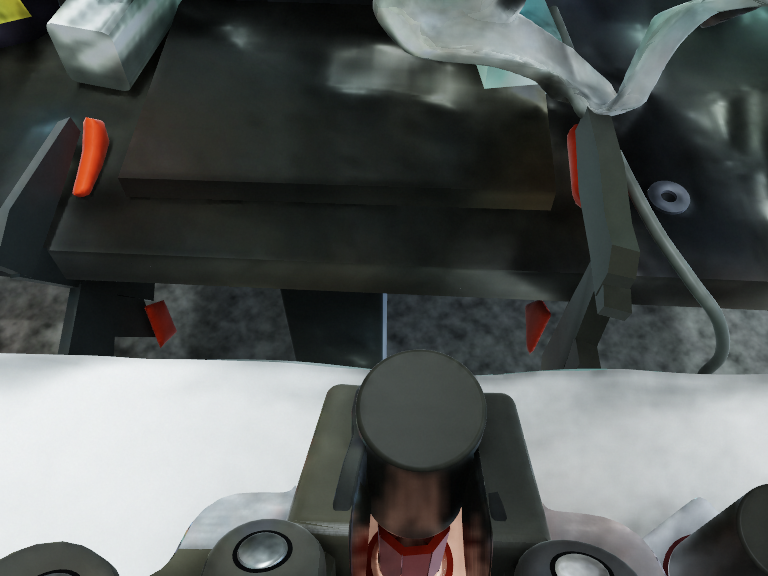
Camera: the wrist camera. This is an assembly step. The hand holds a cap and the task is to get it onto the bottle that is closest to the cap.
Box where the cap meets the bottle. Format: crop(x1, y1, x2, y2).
crop(280, 306, 550, 576)
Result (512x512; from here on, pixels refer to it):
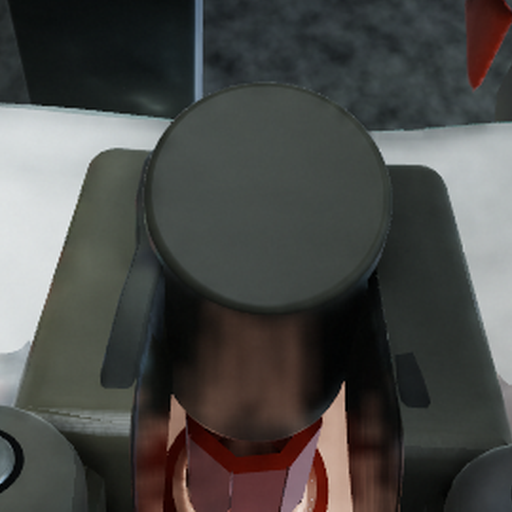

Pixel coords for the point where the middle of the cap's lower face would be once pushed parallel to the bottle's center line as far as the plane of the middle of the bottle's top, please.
(253, 354)

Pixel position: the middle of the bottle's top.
(253, 401)

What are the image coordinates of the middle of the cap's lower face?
(254, 345)

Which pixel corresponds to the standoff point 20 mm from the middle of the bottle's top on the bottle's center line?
(260, 327)

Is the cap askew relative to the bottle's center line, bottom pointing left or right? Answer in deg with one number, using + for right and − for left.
0

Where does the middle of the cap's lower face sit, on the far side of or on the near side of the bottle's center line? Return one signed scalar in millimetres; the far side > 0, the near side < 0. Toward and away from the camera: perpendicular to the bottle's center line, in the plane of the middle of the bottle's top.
4

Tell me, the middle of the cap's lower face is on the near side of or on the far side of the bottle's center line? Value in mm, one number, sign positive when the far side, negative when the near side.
4

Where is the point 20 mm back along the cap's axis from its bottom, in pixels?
(261, 266)

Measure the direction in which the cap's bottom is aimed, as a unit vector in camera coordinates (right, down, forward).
[0.01, 0.54, 0.84]
